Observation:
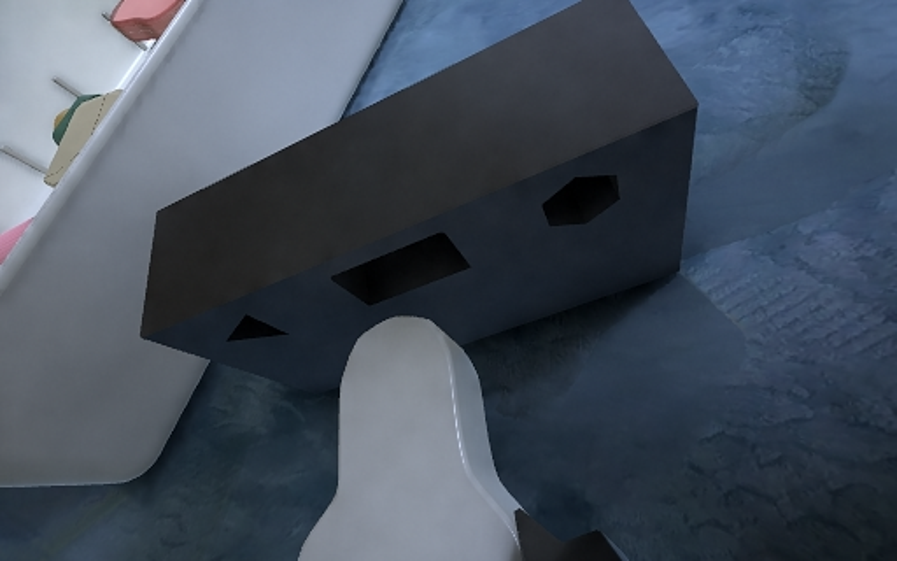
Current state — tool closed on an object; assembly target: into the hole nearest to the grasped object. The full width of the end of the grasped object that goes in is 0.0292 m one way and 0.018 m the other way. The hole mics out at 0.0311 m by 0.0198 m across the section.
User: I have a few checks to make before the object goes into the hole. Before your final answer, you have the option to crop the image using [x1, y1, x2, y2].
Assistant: [190, 121, 630, 561]
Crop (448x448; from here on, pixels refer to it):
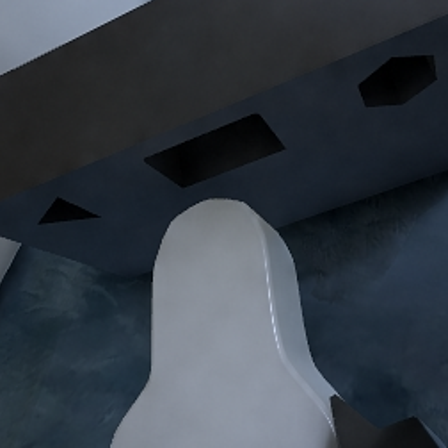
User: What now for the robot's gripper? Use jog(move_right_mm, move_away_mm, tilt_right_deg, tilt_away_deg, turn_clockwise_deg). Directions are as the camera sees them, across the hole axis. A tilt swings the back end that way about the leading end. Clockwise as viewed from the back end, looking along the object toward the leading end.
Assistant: jog(1.0, -7.9, 6, 1, 1)
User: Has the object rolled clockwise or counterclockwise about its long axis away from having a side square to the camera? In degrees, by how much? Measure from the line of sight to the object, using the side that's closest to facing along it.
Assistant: 26 deg counterclockwise
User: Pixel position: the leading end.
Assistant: (222, 211)
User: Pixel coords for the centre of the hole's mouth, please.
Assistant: (216, 154)
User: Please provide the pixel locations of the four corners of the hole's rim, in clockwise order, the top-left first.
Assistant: (140, 159), (257, 111), (286, 148), (182, 188)
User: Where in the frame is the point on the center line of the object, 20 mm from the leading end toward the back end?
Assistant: (225, 290)
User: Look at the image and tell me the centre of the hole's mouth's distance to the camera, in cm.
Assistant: 12.0 cm
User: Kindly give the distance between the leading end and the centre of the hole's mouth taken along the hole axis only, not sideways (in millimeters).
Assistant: 12.2
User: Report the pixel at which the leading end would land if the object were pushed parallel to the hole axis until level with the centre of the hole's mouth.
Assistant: (215, 170)
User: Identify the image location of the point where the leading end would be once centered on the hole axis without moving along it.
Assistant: (224, 197)
